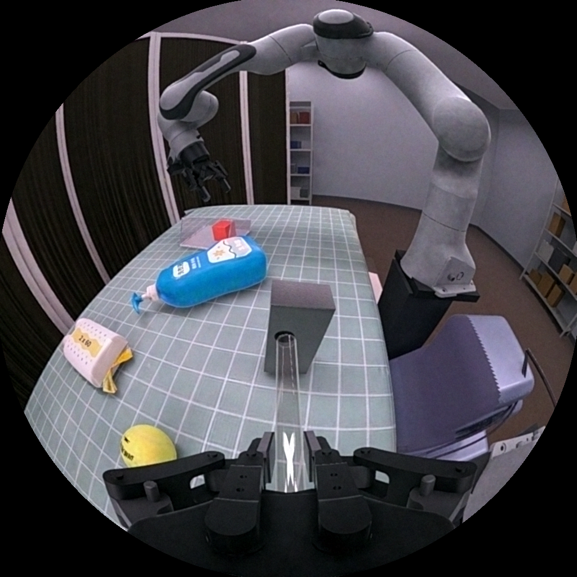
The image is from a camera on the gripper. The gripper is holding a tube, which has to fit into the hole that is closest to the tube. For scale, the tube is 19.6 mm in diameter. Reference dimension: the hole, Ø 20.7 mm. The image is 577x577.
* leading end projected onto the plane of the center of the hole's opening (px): (286, 337)
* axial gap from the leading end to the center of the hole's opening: 0.0047 m
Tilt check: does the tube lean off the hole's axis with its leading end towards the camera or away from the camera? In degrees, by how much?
away, 7 deg
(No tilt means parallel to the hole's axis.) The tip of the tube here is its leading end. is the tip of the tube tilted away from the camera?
yes
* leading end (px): (286, 340)
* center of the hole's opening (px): (284, 336)
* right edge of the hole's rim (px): (294, 336)
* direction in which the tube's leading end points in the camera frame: [-0.03, -0.55, 0.84]
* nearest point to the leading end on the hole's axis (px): (284, 340)
